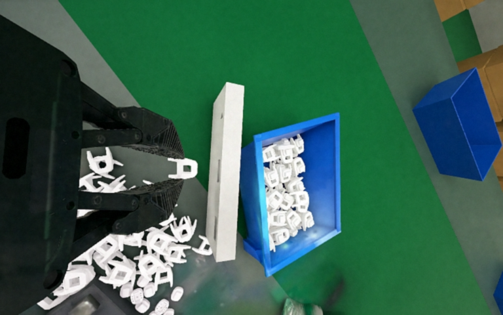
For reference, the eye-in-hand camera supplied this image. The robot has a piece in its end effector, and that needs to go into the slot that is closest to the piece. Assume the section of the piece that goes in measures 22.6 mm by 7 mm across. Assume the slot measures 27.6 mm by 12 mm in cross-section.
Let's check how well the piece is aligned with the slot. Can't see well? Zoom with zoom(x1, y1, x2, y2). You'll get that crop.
zoom(140, 110, 240, 210)
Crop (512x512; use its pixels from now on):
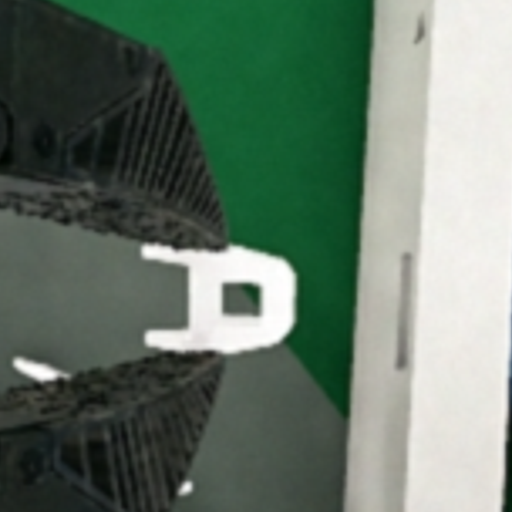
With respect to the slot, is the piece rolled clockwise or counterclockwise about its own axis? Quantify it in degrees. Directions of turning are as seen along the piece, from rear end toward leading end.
Clockwise, 16°
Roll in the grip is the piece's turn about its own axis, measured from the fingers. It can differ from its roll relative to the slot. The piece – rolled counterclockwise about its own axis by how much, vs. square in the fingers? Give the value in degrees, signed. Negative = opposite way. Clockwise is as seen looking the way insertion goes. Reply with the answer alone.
-17
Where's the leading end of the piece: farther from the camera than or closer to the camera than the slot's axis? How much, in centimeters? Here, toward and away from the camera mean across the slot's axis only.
Can't tell exactly from this view: somewhere between 2.30 cm closer and 0.70 cm closer. I'd look again from closer, or from another side.
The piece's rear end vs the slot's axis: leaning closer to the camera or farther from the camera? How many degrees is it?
Farther, 13°
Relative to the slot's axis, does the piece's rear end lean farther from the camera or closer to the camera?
Farther
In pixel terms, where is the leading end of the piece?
[292, 301]
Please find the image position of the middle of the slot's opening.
[403, 312]
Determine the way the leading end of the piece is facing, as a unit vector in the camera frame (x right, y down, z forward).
[0.99, 0.05, 0.15]
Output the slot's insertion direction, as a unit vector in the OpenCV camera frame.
[0.93, 0.06, 0.37]
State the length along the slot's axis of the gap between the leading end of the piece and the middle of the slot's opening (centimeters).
2.62 cm
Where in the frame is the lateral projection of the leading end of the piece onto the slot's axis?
[287, 308]
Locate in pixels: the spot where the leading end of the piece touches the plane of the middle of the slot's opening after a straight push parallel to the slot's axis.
[414, 306]
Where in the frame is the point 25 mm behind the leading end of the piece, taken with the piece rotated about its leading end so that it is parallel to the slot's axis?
[164, 296]
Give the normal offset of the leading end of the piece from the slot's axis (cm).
1.09 cm
